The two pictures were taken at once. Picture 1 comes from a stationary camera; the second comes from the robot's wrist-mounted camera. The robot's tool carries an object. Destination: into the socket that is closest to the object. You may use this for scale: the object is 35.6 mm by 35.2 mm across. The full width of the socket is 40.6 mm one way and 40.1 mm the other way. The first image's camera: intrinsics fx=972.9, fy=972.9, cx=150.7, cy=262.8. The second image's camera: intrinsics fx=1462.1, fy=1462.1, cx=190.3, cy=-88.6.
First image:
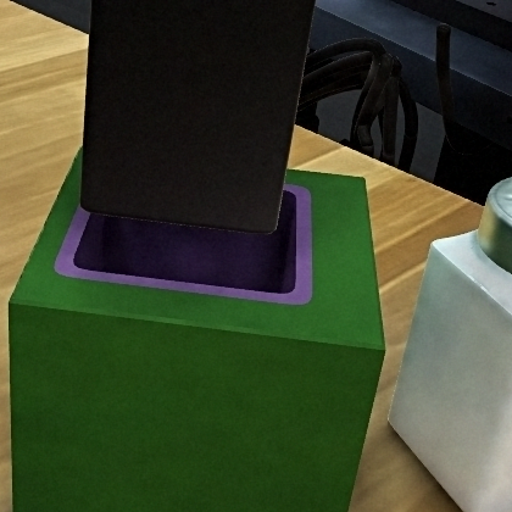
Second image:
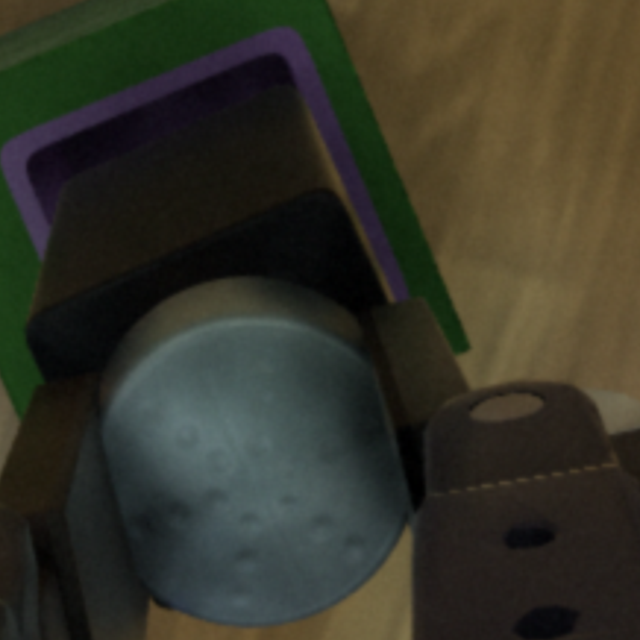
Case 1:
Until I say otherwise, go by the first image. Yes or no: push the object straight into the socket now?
No. Tilt the object's tail end 3 degrees toward the viewer, pivoting on its leading end. Move the object 2.5 mm to the right. Then slide it straight in.
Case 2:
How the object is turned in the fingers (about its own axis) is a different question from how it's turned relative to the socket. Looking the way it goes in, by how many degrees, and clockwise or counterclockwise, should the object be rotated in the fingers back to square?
It should be rotated 11° clockwise back to square.
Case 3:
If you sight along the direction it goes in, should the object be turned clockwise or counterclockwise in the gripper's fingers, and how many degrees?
Clockwise, 11 degrees
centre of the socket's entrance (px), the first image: [192, 226]
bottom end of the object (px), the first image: [182, 187]
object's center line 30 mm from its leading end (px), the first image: [200, 33]
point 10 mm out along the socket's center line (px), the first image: [196, 181]
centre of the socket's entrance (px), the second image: [205, 230]
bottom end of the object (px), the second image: [227, 243]
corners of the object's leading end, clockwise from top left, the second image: [54, 182], [293, 75], [397, 304], [161, 408]
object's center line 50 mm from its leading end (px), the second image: [245, 403]
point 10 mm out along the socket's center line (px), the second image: [207, 250]
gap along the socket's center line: 7.9 mm
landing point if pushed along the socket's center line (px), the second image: [224, 228]
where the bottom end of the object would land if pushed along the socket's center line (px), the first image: [179, 223]
